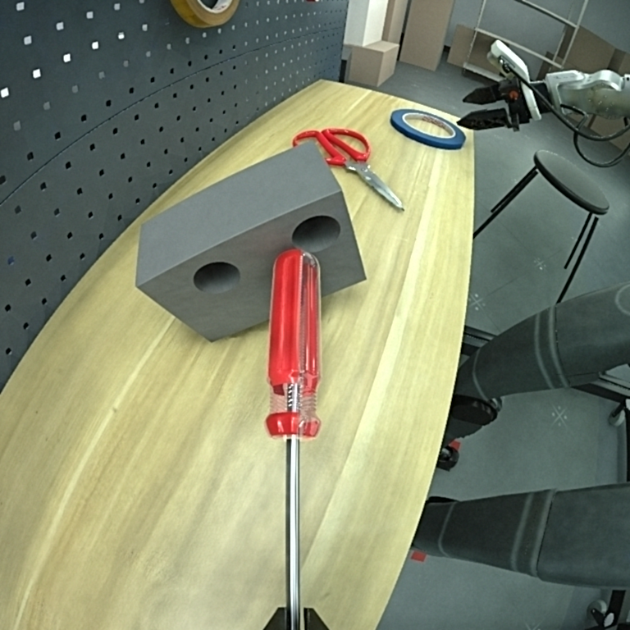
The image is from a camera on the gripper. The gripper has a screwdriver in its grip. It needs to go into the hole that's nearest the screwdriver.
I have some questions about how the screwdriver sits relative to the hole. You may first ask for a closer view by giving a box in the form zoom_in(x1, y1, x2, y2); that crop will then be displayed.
zoom_in(170, 130, 460, 420)
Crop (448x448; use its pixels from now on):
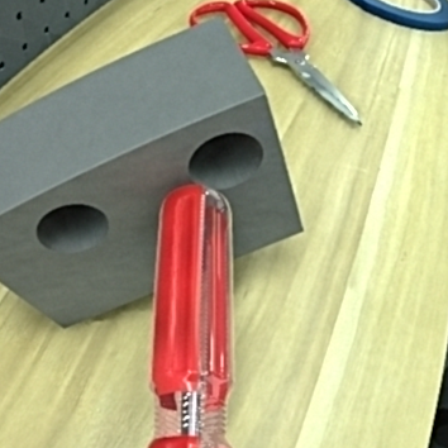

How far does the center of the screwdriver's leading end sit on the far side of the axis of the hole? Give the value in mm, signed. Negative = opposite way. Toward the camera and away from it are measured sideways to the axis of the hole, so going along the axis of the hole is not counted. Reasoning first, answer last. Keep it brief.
Leading end at (196, 200), hole at (226, 162)
Gap along the axis ≈ 1.9 mm
Pushed straight in, it lands at (194, 196)
Its miss has a component of 21.4 px further from the camera
Scale that way ≈ 2.12 px/mm
Offset = 21.4 / 2.12 = 10.1 mm
Final answer: 10.1

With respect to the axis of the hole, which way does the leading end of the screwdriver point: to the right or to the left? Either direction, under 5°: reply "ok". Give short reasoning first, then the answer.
Leading end at (196, 200)
50 mm back along its center line: (191, 345)
If it were straight, that would be at (242, 338)
The difference has a component of 49.4 px to the left
At about 3.73 px/mm, that's 49.4 / 3.73 = 13.2 mm
Its tail end leans asin(13.2 / 50) = 15° that way, so its leading end points to the right
Final answer: Right

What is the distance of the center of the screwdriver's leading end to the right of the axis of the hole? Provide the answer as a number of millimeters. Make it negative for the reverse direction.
-13.0
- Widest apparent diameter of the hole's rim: 78 px
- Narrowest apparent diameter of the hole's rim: 53 px
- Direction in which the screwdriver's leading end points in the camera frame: [-0.01, -0.86, 0.51]
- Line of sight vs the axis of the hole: 47°
